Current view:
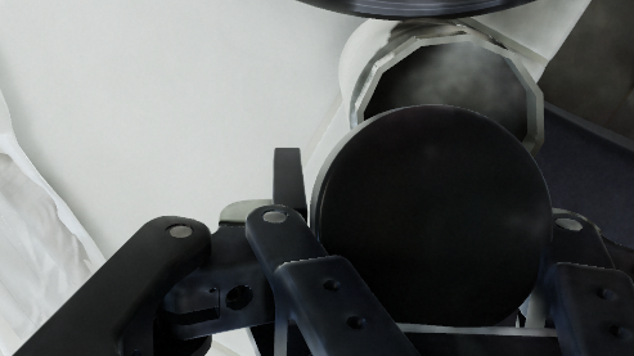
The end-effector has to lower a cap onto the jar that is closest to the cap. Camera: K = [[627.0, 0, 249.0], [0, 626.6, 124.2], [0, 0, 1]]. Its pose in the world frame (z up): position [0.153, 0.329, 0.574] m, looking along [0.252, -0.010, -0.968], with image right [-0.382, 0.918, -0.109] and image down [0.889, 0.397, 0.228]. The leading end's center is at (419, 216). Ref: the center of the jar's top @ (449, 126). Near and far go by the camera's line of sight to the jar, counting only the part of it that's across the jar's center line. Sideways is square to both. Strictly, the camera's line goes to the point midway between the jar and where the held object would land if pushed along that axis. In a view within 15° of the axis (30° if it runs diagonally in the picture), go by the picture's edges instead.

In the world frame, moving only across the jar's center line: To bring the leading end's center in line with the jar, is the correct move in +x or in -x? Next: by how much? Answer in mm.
18 mm -x
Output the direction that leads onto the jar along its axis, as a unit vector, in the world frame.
[0.00, 0.00, -1.00]
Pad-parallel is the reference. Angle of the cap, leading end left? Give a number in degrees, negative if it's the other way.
1.8
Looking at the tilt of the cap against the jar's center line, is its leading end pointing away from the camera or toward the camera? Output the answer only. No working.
away
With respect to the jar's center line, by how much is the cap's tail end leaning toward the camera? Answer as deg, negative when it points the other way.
7.8
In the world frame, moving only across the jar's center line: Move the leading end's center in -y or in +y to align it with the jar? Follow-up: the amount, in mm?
0 mm
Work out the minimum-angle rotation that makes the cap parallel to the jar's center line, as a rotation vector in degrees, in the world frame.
[1, 15, 0]
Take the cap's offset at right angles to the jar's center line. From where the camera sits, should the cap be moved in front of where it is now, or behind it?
in front
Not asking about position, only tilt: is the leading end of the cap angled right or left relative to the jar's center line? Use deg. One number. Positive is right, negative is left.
-12.6
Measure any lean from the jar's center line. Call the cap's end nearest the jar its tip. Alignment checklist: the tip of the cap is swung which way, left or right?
left
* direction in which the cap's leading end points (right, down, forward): [-0.01, 0.00, 1.00]
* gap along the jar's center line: 9 mm
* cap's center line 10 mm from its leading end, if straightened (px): (427, 236)
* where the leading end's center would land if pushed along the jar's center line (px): (412, 200)
